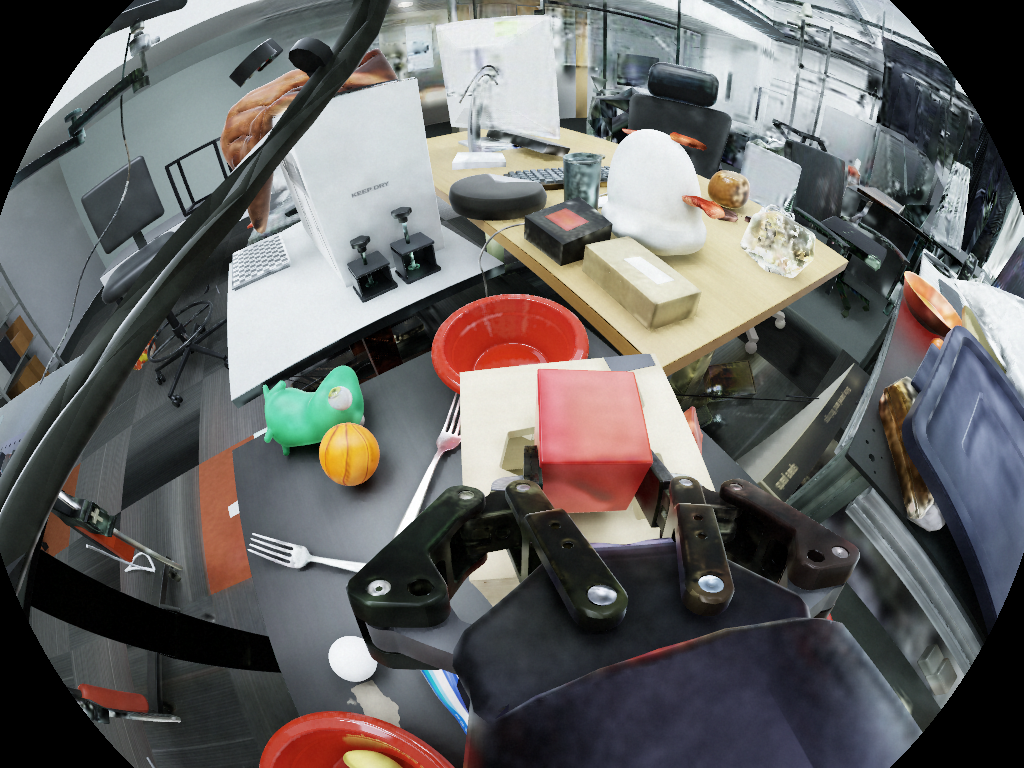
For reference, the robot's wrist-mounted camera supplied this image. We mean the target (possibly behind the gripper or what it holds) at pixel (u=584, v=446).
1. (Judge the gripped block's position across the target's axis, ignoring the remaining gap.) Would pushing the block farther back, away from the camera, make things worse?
No
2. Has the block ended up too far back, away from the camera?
No
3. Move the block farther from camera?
Yes
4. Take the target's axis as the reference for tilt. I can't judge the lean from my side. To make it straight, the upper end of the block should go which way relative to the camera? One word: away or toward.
away
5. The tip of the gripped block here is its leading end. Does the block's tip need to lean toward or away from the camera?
It needs to lean toward the camera.
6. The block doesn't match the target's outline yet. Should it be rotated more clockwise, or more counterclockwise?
It should be rotated more counterclockwise.
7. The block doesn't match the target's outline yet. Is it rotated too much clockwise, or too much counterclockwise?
It's rotated too much clockwise.
